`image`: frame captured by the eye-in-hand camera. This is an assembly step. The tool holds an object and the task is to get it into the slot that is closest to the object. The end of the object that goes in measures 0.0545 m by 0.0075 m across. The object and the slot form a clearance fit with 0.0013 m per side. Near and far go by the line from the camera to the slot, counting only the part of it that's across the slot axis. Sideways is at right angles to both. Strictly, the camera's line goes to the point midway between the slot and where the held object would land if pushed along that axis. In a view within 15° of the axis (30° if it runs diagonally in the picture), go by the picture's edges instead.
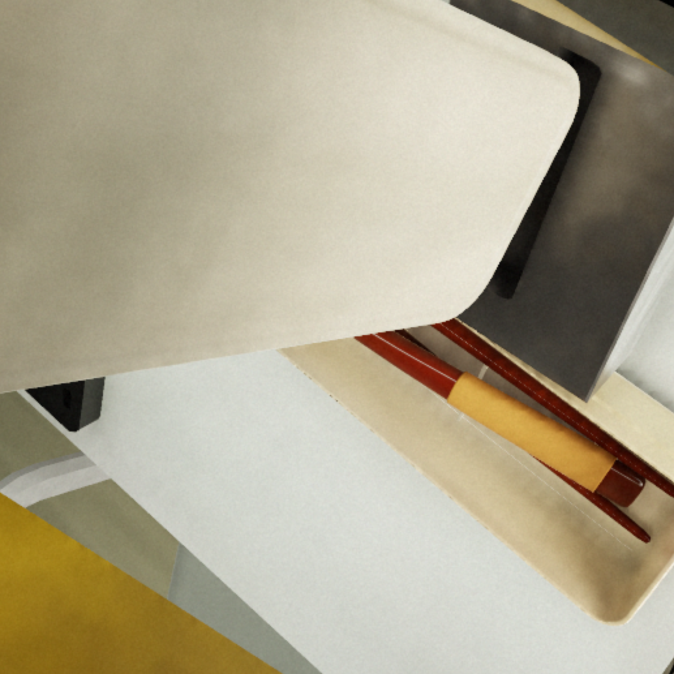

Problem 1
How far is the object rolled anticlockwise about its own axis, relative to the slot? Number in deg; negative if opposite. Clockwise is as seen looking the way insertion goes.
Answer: -0.6
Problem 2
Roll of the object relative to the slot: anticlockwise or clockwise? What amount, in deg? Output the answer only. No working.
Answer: clockwise, 0.6°
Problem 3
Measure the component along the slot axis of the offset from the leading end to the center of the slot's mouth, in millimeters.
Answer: 9.9 mm
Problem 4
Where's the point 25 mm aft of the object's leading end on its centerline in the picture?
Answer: (451, 188)
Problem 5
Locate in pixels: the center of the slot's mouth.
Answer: (533, 182)
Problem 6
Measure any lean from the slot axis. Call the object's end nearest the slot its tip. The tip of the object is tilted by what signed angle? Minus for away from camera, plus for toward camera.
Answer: -8.2°
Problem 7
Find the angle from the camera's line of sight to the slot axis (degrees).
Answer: 30.4°
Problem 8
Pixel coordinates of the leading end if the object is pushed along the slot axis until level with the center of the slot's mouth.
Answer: (540, 184)
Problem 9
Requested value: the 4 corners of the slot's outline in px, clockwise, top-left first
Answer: (560, 45), (604, 66), (510, 302), (473, 279)
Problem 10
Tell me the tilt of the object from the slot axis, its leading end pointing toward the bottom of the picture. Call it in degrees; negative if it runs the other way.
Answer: 14.9
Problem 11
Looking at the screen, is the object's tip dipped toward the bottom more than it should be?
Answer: Yes
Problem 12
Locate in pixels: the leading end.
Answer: (518, 195)
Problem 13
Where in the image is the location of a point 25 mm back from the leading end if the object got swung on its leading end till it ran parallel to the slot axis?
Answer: (450, 231)
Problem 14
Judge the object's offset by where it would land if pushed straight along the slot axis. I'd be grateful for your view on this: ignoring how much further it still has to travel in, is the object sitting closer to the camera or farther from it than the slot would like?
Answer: closer
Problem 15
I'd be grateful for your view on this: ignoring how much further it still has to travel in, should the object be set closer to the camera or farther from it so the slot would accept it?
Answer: farther
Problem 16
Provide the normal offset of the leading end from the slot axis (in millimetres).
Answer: 1.7 mm
